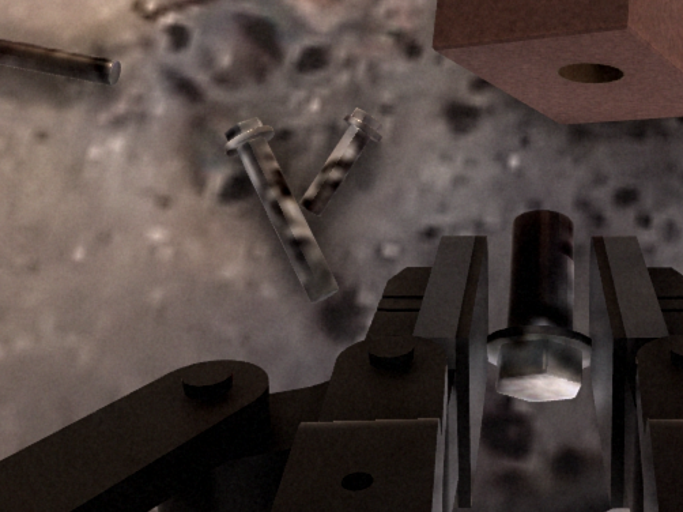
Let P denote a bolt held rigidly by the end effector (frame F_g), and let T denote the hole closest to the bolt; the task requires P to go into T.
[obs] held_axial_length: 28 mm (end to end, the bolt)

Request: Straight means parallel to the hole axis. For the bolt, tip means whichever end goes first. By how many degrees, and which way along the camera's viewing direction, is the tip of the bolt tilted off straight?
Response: 18° away from the camera

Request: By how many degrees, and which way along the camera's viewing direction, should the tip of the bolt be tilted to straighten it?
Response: 18° toward the camera

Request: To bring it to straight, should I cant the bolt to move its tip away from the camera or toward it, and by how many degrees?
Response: Tip toward the camera, 18°

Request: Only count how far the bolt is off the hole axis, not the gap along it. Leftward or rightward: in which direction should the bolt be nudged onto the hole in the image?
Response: Rightward

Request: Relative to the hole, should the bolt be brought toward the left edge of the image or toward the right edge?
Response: It should be brought toward the right edge.

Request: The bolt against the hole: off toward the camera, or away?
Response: toward the camera
